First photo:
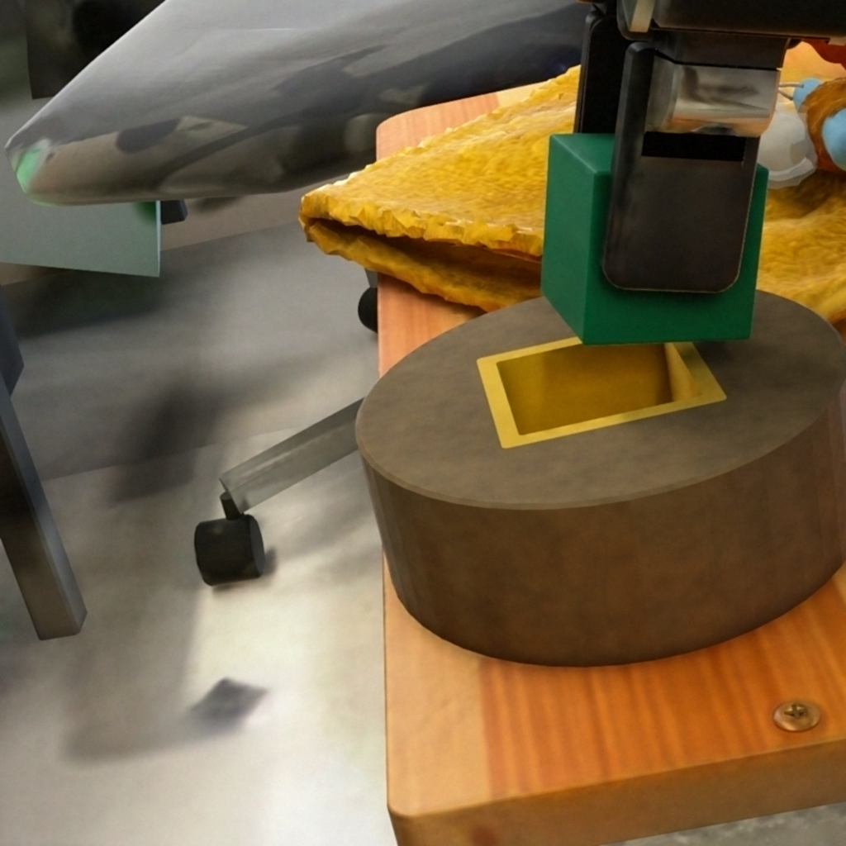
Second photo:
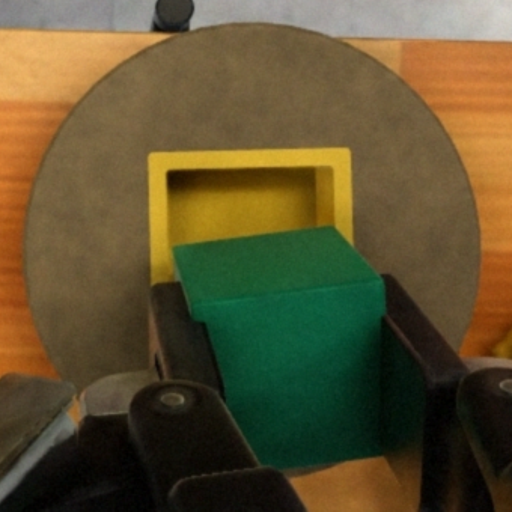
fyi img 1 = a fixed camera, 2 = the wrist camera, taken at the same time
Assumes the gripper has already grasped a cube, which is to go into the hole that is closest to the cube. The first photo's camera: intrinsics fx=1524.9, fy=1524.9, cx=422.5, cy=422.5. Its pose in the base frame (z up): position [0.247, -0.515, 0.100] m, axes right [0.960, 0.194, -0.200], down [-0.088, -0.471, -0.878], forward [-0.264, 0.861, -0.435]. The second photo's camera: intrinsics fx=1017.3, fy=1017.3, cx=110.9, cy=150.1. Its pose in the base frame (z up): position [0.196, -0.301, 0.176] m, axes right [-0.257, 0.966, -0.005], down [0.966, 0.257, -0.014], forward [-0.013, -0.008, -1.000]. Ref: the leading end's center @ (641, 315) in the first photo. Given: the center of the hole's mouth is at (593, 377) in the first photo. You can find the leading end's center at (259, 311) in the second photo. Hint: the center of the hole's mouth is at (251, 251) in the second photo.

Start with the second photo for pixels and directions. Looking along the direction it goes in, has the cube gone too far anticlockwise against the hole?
Yes
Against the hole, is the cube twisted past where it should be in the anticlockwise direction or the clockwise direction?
anticlockwise
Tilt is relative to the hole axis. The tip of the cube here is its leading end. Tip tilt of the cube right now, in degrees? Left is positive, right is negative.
+2.8°
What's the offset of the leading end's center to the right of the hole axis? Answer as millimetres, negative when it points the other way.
0
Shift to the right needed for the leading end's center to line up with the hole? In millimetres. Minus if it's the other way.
0
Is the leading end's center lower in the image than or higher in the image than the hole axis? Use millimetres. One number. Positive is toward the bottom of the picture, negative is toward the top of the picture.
+10
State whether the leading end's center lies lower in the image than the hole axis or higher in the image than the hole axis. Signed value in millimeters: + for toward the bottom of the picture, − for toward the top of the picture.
+10
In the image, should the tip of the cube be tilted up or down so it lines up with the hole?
down
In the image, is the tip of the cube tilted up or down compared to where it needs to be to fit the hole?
up
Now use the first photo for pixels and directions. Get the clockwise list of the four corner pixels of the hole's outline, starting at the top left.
(495, 362), (661, 325), (703, 395), (519, 436)
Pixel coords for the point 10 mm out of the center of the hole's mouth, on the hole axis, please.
(585, 326)
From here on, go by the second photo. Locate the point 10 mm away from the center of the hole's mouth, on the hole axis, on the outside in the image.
(259, 256)
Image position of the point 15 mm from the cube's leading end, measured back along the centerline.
(276, 344)
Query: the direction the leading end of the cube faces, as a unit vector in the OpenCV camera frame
[-0.04, -0.21, 0.98]
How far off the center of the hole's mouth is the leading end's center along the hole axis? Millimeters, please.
10 mm
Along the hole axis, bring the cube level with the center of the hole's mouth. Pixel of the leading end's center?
(252, 304)
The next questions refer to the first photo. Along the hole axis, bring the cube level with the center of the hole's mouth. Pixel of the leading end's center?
(648, 366)
